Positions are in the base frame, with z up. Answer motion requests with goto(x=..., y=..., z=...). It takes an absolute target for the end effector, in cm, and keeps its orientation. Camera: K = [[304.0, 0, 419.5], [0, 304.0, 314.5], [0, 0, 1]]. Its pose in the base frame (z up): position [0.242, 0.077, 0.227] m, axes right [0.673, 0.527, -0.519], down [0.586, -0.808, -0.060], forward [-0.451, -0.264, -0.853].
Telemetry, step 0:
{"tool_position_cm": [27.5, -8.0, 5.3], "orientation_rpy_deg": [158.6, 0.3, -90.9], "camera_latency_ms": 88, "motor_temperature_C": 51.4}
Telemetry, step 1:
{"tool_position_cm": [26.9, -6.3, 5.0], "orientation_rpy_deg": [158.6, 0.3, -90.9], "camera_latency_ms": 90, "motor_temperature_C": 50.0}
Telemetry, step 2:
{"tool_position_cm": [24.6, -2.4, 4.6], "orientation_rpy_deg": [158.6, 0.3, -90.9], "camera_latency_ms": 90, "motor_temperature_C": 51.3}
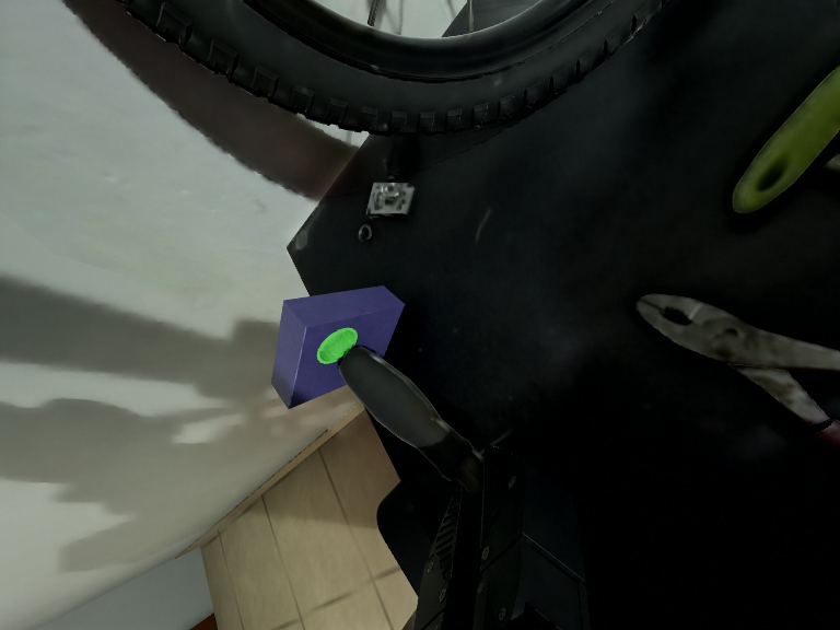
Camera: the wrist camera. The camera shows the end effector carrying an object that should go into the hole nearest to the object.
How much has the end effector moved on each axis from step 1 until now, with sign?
[-2.3, 3.9, -0.4]
